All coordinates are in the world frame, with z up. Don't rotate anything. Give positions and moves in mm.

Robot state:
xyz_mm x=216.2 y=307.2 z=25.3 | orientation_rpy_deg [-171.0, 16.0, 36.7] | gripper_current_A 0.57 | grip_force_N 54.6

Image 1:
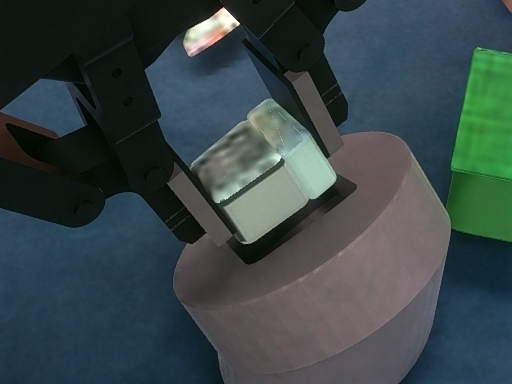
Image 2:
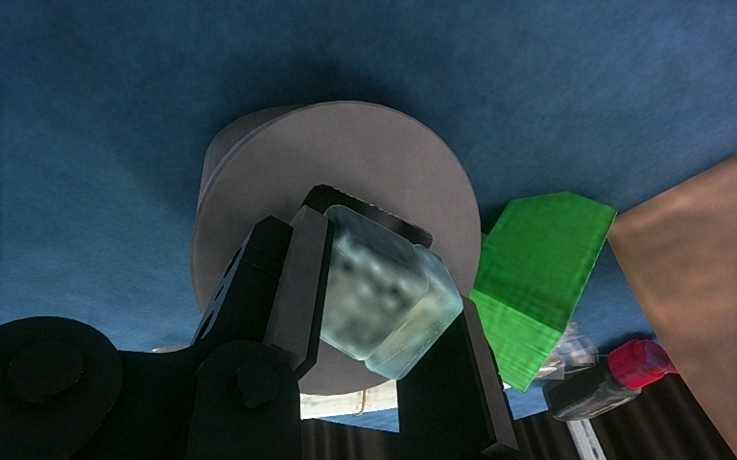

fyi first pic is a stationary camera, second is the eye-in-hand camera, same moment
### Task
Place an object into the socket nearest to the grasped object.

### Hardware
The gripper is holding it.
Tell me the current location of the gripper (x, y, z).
x=216.2 y=307.2 z=25.3
